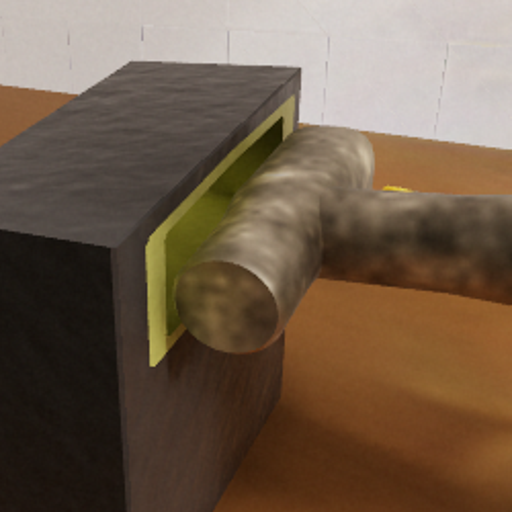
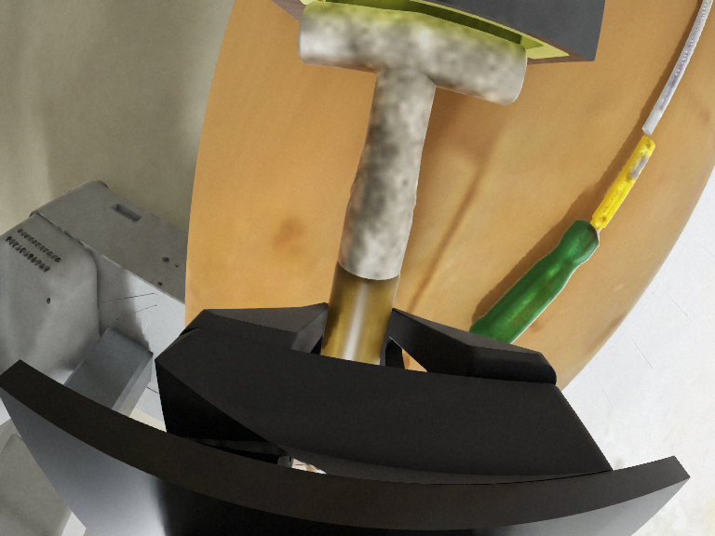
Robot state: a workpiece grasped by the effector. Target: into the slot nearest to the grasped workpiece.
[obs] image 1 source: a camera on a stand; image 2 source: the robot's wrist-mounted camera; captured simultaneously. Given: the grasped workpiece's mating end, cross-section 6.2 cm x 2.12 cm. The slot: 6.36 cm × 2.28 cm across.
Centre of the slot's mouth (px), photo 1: (230, 216)
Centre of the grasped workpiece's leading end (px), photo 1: (228, 224)
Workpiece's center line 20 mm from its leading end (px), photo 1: (332, 233)
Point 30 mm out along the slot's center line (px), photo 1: (389, 237)
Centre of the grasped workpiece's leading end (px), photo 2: (419, 15)
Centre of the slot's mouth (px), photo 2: (430, 15)
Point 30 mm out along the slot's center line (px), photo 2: (409, 109)
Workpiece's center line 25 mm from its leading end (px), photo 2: (403, 94)
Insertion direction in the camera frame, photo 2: [0.18, -0.84, -0.51]
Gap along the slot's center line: 1 mm
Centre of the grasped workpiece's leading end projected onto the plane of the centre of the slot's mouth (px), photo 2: (419, 13)
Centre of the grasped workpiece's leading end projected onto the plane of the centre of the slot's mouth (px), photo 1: (225, 224)

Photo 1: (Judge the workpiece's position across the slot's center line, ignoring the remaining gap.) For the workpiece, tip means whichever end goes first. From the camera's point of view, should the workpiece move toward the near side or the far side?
Toward the far side.

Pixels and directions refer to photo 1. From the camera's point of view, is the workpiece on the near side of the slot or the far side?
The near side.

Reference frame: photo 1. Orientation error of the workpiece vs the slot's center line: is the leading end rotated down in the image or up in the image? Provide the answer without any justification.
Down

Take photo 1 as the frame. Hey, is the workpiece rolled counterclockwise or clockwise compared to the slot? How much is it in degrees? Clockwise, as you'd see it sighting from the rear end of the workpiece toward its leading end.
1 degree counterclockwise

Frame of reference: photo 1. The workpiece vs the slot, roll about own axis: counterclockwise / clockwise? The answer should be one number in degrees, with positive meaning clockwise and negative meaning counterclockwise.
-1

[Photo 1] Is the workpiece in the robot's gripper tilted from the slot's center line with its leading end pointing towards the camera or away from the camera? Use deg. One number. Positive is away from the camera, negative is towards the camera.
1

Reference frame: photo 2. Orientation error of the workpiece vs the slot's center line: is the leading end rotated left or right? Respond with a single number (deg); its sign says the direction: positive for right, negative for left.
-1

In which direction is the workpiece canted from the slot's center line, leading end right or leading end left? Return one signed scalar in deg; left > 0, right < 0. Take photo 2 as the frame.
1
